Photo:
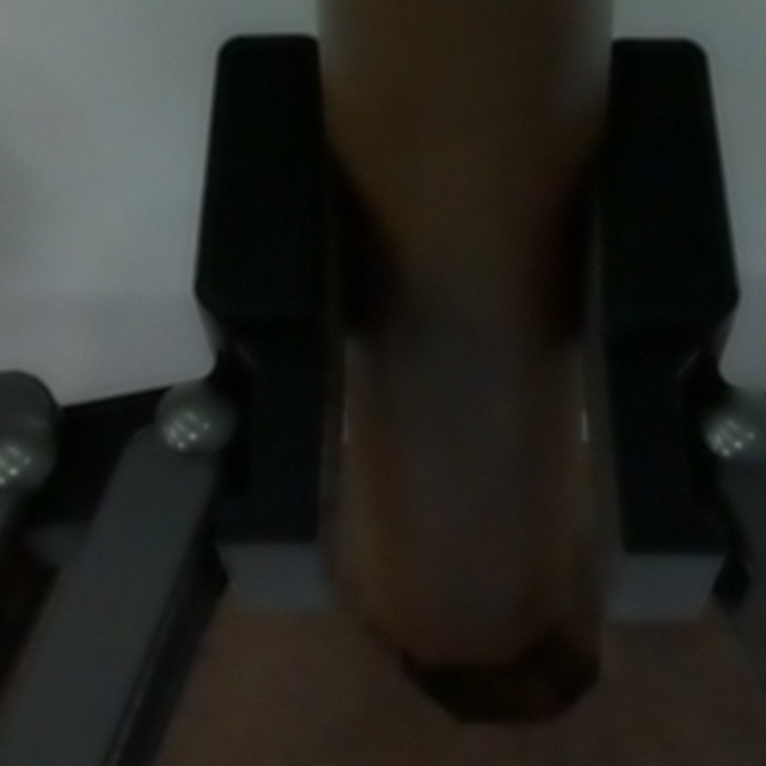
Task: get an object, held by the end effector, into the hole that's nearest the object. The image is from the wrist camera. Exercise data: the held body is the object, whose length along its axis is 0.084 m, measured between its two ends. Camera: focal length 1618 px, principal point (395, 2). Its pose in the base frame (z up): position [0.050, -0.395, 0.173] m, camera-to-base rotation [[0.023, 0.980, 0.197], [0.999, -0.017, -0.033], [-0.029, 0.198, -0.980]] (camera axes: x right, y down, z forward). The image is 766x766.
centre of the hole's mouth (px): (502, 632)
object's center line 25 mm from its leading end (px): (464, 385)
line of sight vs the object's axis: 31°
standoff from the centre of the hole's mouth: 5.4 mm
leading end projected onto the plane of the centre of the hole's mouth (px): (465, 614)
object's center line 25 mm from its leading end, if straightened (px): (461, 338)

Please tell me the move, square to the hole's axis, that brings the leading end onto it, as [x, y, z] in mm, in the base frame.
[0.6, 3.1, 1.8]

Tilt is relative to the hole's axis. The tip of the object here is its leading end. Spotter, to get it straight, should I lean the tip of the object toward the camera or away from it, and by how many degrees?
Toward the camera, 11°

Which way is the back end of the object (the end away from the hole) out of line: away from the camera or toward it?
Toward it

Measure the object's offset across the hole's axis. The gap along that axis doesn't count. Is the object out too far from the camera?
Yes

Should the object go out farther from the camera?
No

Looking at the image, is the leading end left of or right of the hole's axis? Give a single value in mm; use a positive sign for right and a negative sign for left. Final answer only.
-3.2

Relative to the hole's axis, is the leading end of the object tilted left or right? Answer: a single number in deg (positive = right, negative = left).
-1

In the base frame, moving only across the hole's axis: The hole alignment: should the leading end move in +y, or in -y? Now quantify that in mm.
+y, 3.1 mm

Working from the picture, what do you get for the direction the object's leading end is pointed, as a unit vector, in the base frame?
[0.88, -0.01, -0.47]

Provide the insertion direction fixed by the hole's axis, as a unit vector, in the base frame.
[0.95, 0.00, -0.30]
